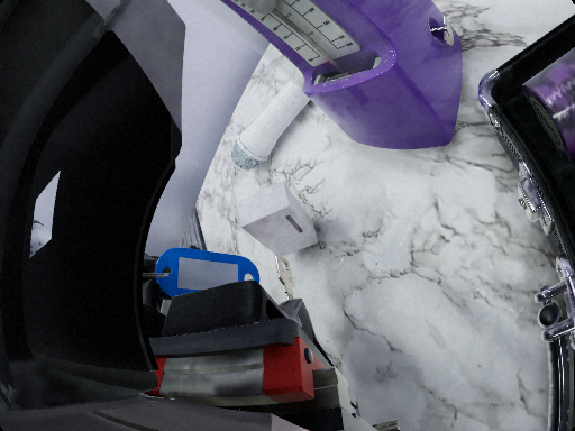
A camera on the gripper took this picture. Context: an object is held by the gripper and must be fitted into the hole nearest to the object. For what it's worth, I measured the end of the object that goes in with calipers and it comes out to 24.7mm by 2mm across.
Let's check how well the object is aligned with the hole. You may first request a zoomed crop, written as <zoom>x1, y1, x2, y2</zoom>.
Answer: <zoom>200, 180, 350, 330</zoom>
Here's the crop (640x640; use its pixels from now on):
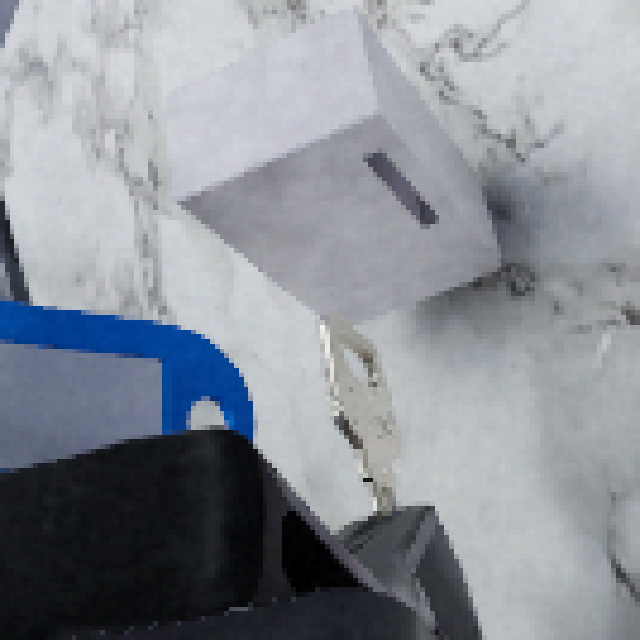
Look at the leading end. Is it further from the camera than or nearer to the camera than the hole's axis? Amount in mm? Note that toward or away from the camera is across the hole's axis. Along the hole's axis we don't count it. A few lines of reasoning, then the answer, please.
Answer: Leading end at (347, 328), hole at (403, 191)
Gap along the axis ≈ 22.6 mm
Pushed straight in, it lands at (325, 211)
Its miss has a component of 3.7 px further from the camera
Scale that way ≈ 3.29 px/mm
Offset = 3.7 / 3.29 = 1.1 mm
Final answer: 1.1 mm further
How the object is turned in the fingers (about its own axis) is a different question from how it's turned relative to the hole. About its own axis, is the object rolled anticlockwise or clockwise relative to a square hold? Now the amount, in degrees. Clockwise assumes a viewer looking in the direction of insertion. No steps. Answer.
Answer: 1° anticlockwise
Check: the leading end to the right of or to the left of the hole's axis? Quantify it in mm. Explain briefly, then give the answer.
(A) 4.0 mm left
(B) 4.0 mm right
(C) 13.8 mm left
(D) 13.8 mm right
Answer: Leading end at (347, 328), hole at (403, 191)
Gap along the axis ≈ 22.6 mm
Pushed straight in, it lands at (325, 211)
Its miss has a component of 81.3 px to the left
Scale that way ≈ 5.91 px/mm
Offset = 81.3 / 5.91 = 13.8 mm
Final answer: C
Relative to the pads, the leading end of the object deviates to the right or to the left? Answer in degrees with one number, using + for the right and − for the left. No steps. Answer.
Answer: 0
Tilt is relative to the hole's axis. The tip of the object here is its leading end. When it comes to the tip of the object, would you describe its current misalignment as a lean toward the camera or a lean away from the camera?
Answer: Toward
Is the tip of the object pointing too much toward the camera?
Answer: Yes
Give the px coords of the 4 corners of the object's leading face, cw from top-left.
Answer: (314, 309), (326, 305), (376, 345), (365, 349)
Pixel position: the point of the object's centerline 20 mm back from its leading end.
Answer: (372, 446)
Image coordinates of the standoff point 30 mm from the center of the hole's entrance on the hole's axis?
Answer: (441, 348)
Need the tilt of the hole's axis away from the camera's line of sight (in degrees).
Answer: 56
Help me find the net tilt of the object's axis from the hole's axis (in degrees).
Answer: 4
